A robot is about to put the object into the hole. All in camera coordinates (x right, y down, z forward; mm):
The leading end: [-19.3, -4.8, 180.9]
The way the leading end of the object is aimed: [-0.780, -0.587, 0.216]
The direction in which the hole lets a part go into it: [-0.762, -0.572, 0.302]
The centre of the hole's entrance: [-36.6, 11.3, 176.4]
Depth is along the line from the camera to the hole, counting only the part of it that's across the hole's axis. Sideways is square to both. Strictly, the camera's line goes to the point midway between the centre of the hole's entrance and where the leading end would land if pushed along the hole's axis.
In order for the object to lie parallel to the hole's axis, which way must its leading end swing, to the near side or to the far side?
Far side

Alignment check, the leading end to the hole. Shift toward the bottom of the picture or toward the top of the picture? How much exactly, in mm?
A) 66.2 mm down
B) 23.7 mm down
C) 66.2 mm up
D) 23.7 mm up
B

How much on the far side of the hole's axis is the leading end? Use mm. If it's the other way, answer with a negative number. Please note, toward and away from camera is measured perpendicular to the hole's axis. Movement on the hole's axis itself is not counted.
2.7
